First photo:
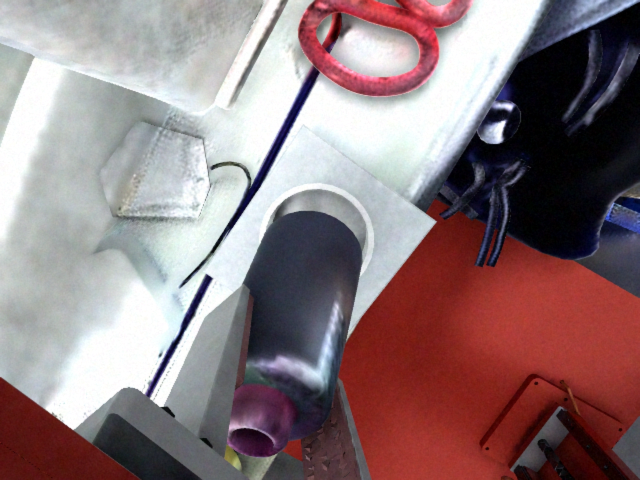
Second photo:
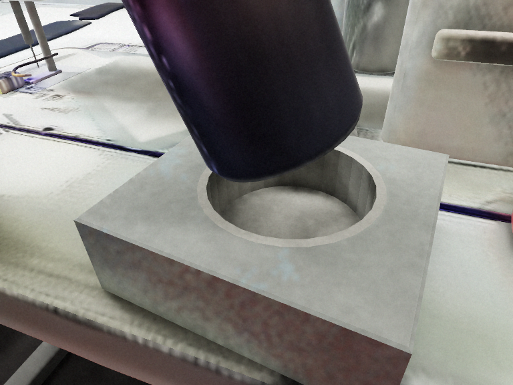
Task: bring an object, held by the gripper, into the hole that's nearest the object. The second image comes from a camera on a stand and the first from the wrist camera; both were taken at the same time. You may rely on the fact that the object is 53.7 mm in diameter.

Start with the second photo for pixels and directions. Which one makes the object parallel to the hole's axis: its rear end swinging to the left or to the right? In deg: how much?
right, 22 degrees
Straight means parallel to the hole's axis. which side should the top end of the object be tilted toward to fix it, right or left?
right
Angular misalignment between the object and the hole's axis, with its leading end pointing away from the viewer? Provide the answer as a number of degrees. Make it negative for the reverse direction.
-2
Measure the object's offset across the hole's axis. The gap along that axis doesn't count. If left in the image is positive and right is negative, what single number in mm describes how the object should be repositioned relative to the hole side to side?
-2.5 mm
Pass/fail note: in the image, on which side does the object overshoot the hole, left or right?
Left
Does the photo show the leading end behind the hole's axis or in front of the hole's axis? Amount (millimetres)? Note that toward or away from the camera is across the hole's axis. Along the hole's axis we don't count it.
behind, 0.5 mm
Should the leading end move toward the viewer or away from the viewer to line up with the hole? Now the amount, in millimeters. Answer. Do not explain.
toward, 0.5 mm
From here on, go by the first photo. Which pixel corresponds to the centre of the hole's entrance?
(316, 241)
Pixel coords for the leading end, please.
(312, 251)
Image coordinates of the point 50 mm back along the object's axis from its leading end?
(292, 316)
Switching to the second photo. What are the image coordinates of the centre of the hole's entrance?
(290, 181)
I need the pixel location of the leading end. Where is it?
(283, 135)
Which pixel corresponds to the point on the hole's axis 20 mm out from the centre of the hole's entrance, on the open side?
(291, 130)
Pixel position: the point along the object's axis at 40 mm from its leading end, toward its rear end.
(231, 13)
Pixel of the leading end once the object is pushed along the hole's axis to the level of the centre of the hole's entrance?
(283, 180)
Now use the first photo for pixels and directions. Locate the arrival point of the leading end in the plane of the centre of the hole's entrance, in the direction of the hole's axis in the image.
(314, 244)
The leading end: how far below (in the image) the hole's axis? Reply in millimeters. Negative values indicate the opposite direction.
2.3
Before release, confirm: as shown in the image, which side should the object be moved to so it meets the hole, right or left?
Right
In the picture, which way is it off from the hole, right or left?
left
